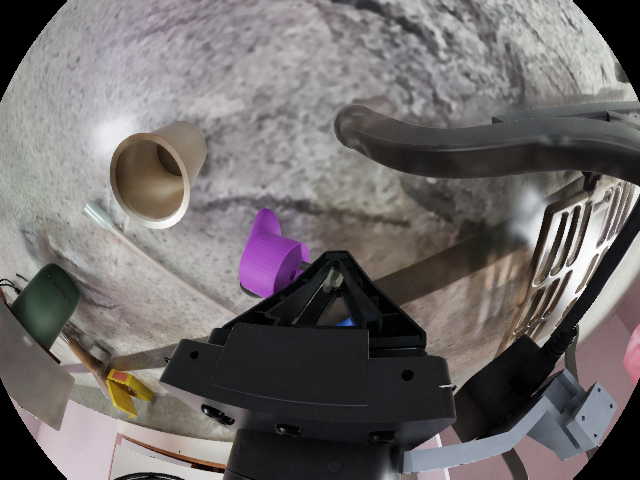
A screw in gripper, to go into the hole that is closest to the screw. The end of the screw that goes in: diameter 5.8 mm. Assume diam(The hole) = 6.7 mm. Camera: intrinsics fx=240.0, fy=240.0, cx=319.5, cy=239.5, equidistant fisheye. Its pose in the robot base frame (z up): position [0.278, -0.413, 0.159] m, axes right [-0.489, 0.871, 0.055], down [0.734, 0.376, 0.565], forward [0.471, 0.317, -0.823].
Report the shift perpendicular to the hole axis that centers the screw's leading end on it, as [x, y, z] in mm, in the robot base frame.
[6.3, 0.0, 4.6]
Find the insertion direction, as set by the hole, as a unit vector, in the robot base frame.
[0.39, -0.76, -0.52]
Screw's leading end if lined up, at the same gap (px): (296, 276)
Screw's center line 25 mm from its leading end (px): (337, 278)
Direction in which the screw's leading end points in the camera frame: [-0.85, -0.27, 0.45]
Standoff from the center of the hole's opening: 2.8 mm
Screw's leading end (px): (301, 265)
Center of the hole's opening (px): (293, 275)
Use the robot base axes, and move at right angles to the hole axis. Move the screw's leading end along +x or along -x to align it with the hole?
+x
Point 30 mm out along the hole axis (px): (337, 293)
